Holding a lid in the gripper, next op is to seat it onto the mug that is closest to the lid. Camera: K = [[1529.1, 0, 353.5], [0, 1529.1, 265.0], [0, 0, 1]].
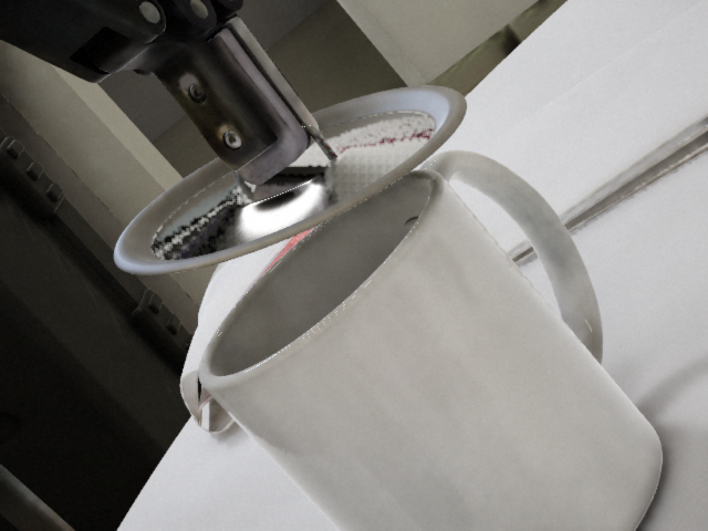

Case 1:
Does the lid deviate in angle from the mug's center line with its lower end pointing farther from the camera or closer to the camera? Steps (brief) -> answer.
If it were straight, the lid would be seen about 79° from end-on
It's seen about 74° from end-on
Its upper end leans 79 - 74 = 5° closer to the camera, so its lower end points farther from the camera
So: Farther
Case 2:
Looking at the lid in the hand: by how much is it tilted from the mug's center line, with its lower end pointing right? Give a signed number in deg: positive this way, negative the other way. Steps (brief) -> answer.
Lower end at (292, 184)
10 mm back along its center line: (276, 150)
If it were straight, that would be at (267, 156)
The difference has a component of 10.3 px right
At about 3.87 px/mm, that's 10.3 / 3.87 = 2.7 mm
Its upper end leans asin(2.7 / 10) = 16° that way, so its lower end points left
So: -16
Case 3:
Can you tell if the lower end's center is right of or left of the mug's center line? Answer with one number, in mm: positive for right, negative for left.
10.6
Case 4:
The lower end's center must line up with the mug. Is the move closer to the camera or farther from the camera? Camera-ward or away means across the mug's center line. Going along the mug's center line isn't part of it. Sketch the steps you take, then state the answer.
Lower end at (292, 184), mug at (315, 271)
Gap along the axis ≈ 19.5 mm
Pushed straight on, it lands at (340, 239)
Its miss has a component of 7.7 px farther from the camera
Scale that way ≈ 0.95 px/mm
Offset = 7.7 / 0.95 = 8.1 mm
So: Closer
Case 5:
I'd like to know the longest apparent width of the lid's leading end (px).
328 px
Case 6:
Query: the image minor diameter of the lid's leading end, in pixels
88 px
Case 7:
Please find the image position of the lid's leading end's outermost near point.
(324, 223)
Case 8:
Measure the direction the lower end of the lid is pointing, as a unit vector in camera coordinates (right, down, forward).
[0.40, 0.86, 0.33]
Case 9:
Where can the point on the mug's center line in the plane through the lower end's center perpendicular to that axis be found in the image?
(265, 216)
